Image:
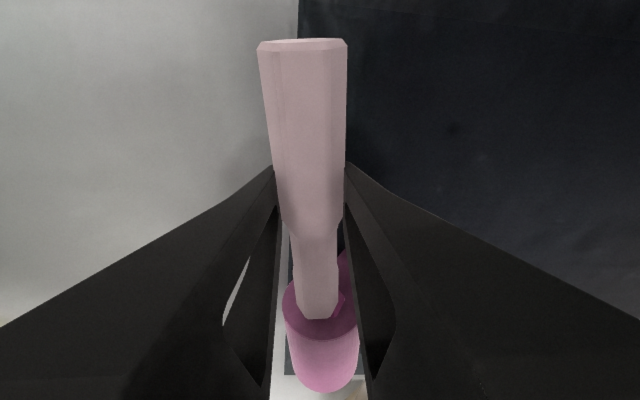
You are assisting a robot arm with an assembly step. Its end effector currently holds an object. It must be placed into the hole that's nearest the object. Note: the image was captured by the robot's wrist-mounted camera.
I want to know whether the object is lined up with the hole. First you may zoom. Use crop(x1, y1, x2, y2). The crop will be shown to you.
crop(250, 180, 430, 360)
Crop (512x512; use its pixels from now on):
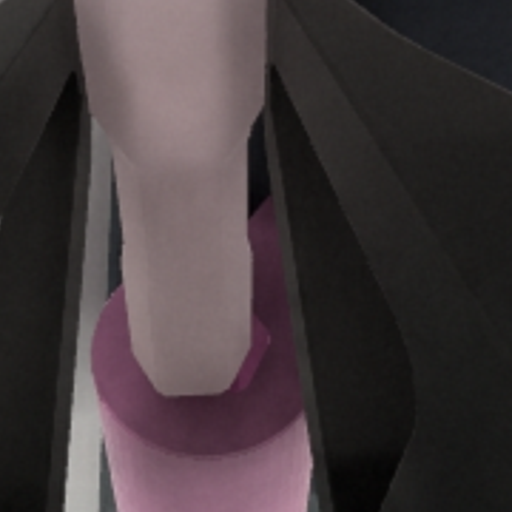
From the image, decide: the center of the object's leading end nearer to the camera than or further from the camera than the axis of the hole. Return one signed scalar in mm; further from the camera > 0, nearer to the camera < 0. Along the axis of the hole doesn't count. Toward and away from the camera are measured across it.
-3.2
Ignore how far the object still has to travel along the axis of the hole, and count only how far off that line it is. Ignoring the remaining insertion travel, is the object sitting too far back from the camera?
No.
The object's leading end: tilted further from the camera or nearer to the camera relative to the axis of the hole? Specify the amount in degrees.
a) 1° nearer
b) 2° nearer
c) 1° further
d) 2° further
b
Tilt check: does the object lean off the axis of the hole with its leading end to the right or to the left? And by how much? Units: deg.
0°
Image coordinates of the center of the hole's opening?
(207,339)
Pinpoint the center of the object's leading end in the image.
(192,349)
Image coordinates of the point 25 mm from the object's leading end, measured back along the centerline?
(185,243)
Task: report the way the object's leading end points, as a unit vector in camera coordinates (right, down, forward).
[0.03, 0.83, 0.55]
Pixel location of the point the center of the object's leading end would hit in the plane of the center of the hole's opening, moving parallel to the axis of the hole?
(192,357)
